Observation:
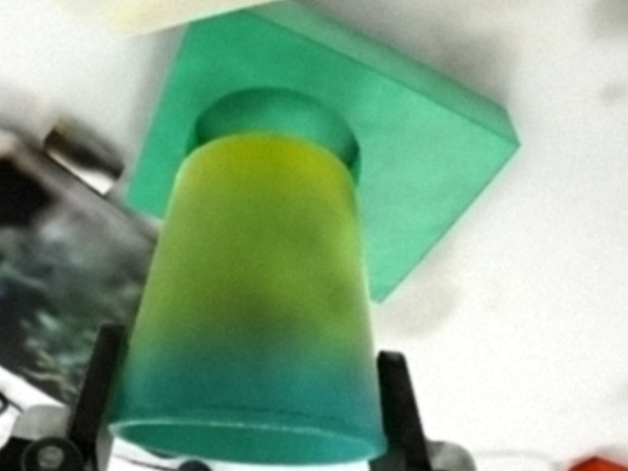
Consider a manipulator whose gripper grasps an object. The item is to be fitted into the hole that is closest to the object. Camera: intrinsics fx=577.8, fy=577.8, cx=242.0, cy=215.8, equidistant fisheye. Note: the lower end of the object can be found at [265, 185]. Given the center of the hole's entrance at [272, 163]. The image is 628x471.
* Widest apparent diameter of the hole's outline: 176 px
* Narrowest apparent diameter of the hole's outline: 140 px

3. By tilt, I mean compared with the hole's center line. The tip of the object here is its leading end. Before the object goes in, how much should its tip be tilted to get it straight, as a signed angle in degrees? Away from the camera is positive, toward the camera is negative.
+16°
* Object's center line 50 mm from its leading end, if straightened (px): [240, 322]
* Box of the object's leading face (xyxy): [179, 129, 353, 229]
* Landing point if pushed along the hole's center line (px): [273, 145]
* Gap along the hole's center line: 20 mm
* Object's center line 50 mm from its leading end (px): [253, 351]
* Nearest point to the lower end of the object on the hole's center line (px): [265, 204]

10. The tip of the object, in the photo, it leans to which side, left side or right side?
left

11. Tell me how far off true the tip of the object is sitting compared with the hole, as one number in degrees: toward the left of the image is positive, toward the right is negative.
5°

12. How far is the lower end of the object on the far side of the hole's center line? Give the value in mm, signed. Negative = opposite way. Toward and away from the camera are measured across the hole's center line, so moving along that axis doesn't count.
-7

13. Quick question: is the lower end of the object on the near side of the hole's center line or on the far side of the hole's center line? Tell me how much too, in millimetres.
Near side, 7 mm
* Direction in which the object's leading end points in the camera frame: [0.08, -0.85, 0.51]
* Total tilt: 17°
